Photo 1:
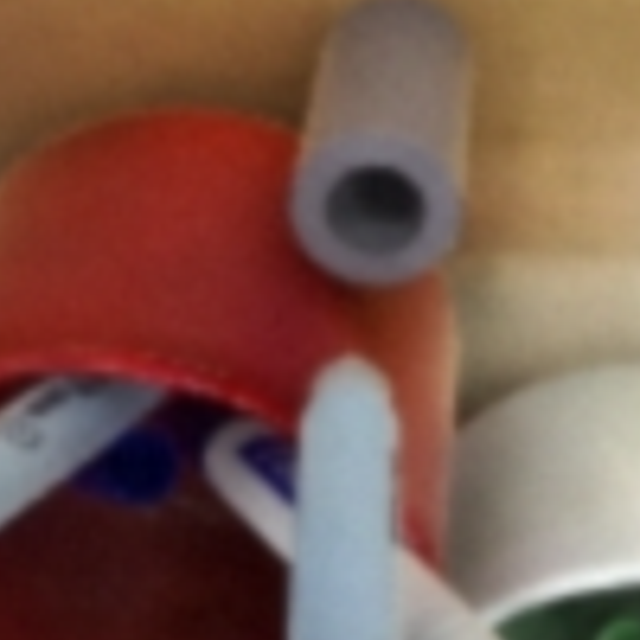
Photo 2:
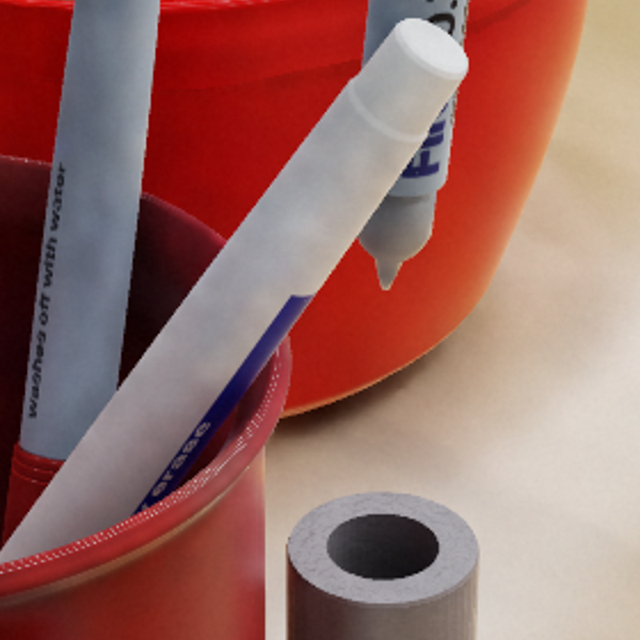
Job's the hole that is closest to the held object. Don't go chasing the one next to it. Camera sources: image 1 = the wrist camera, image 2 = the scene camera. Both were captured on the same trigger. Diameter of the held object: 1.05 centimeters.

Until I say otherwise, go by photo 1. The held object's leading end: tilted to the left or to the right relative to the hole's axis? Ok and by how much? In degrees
4° left
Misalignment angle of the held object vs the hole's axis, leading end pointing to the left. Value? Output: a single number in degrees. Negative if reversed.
4
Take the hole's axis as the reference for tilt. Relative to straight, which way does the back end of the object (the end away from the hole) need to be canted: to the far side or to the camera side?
Far side
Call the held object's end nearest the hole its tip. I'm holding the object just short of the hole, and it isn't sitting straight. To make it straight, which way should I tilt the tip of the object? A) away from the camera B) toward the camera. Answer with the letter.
B
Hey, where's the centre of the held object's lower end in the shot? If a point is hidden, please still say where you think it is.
x=350, y=358
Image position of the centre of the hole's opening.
x=375, y=211
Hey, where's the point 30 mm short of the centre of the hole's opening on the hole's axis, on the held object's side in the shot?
x=356, y=334
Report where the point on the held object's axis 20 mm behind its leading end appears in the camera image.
x=348, y=454
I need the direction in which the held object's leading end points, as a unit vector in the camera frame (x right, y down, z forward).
[0.01, -0.53, 0.85]
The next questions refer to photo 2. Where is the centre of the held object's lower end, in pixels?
x=385, y=287
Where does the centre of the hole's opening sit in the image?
x=382, y=546
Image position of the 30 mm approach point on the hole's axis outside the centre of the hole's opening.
x=386, y=327
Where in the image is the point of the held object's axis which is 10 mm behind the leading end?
x=394, y=211
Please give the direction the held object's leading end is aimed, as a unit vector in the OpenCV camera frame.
[-0.10, 0.84, 0.53]
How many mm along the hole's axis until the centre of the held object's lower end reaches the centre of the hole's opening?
35.1 mm
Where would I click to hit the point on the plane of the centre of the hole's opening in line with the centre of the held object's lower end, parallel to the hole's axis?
x=380, y=545
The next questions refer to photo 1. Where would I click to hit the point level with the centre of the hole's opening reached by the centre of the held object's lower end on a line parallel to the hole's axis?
x=373, y=211
